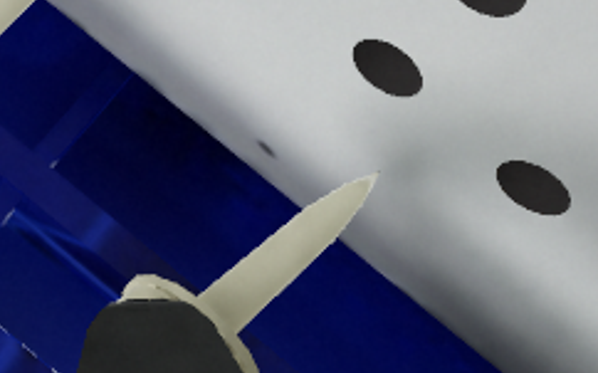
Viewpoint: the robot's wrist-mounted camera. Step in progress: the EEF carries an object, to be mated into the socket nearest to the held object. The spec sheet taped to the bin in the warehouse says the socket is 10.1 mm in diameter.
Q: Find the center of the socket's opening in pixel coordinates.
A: (386, 68)
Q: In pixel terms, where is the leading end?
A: (380, 170)
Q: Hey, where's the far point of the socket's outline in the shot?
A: (374, 87)
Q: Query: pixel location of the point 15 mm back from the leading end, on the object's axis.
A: (298, 243)
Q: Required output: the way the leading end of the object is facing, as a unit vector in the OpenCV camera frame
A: [0.72, -0.56, 0.41]
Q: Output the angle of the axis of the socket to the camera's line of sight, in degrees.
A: 55.2
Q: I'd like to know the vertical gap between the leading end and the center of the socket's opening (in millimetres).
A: 13.2
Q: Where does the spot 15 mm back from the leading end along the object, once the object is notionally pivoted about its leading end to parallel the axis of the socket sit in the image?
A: (318, 260)
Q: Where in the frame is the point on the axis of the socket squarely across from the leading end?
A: (335, 139)
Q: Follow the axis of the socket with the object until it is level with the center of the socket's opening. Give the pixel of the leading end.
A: (431, 97)
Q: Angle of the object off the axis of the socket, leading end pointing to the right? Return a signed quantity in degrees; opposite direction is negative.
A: 11.9
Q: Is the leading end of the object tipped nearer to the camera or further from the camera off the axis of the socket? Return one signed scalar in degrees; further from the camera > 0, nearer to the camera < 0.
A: 0.1
